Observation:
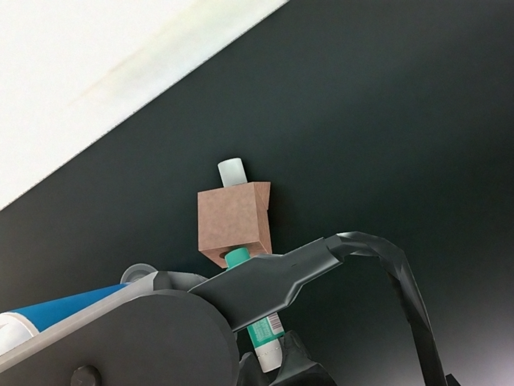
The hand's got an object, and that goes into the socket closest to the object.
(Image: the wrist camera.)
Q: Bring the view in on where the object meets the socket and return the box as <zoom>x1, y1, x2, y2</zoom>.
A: <zoom>160, 200, 340, 380</zoom>
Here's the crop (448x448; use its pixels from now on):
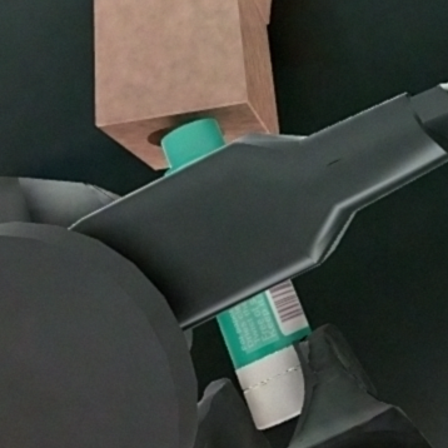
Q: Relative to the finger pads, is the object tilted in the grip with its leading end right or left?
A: Right
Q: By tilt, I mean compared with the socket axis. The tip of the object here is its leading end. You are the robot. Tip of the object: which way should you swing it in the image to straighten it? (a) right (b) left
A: a
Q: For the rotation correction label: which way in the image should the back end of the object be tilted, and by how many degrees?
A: Left, 17°
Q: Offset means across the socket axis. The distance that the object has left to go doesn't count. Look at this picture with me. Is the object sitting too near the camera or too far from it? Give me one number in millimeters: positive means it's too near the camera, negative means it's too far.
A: +15.2 mm
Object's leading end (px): (189, 132)
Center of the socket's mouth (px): (186, 136)
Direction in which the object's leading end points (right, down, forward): [-0.38, -0.83, 0.40]
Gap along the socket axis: 0.0035 m
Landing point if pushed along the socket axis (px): (188, 119)
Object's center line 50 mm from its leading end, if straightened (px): (203, 345)
